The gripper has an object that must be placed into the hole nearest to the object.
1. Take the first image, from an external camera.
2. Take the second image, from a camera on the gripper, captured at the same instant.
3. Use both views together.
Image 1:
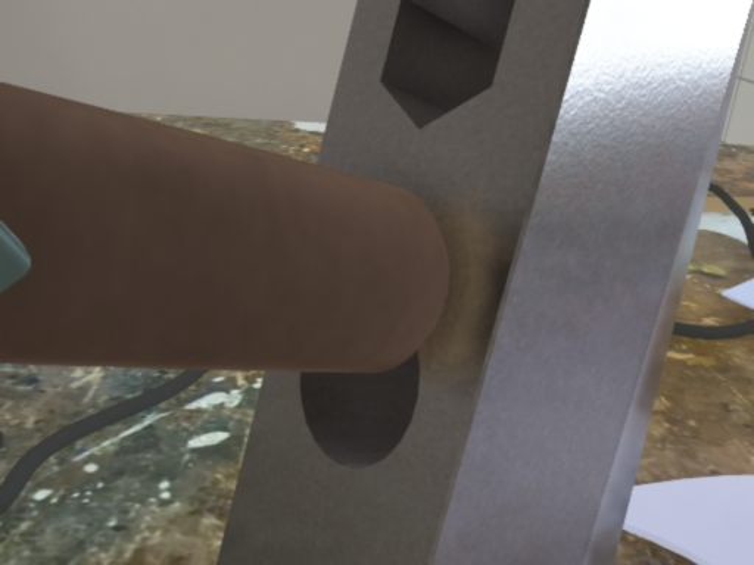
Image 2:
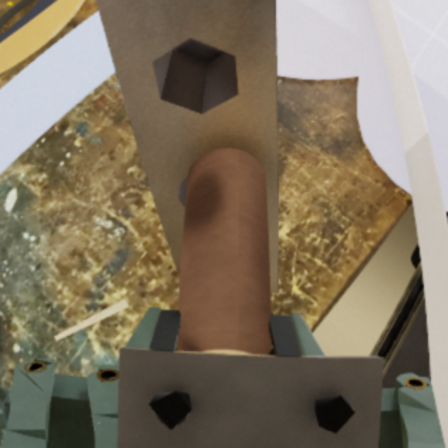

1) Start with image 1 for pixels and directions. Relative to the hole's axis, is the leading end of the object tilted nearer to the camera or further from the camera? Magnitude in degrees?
1° further
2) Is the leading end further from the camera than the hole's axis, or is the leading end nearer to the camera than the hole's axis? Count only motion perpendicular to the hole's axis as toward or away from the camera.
Nearer
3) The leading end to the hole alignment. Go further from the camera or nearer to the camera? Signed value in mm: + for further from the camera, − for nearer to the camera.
12.5
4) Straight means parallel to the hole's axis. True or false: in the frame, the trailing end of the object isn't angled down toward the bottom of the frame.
False
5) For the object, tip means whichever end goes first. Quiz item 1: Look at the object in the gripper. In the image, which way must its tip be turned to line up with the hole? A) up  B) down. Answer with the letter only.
B
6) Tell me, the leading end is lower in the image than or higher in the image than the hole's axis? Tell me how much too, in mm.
19.4 mm higher
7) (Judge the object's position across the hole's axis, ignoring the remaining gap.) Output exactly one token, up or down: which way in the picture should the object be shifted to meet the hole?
down
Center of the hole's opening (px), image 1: [354, 375]
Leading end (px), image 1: [389, 280]
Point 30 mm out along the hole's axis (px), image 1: [227, 368]
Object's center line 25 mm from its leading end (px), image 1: [281, 265]
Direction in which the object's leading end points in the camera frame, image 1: [0.73, 0.10, 0.68]
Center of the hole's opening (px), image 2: [214, 195]
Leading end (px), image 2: [226, 171]
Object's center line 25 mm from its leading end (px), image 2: [226, 215]
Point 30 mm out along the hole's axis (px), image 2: [211, 244]
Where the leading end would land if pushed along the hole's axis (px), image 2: [227, 163]
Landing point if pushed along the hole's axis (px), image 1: [407, 283]
